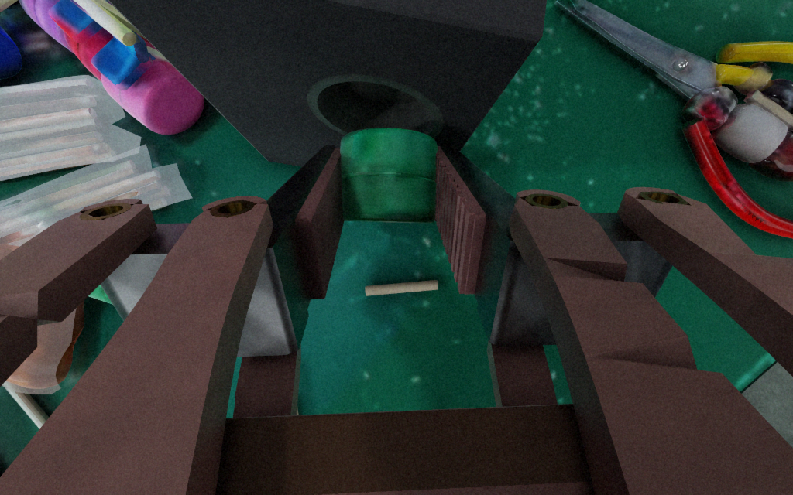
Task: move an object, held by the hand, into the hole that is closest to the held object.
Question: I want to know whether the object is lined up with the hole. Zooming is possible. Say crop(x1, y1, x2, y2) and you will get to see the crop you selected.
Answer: crop(250, 0, 480, 230)
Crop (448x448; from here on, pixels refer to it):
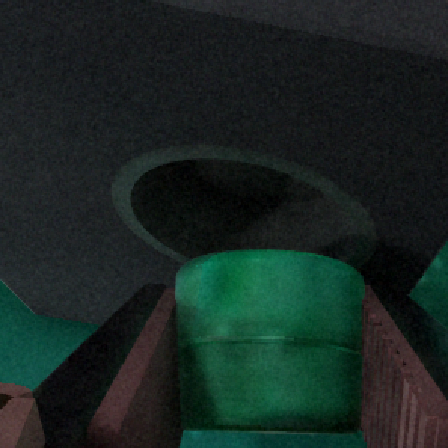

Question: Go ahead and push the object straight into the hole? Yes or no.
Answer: No. Tilt the object's rear end 8° left and 8° to the near side, pivoting on its leading end. Shift the object 5 mm left and 2 mm to the near side. Then push it straight in.
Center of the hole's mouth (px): (245,229)
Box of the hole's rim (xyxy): [131, 159, 358, 279]
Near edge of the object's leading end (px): (280,246)
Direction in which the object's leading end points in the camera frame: [0.02, -1.00, -0.07]
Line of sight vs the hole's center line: 63°
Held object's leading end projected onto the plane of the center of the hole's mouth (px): (276,242)
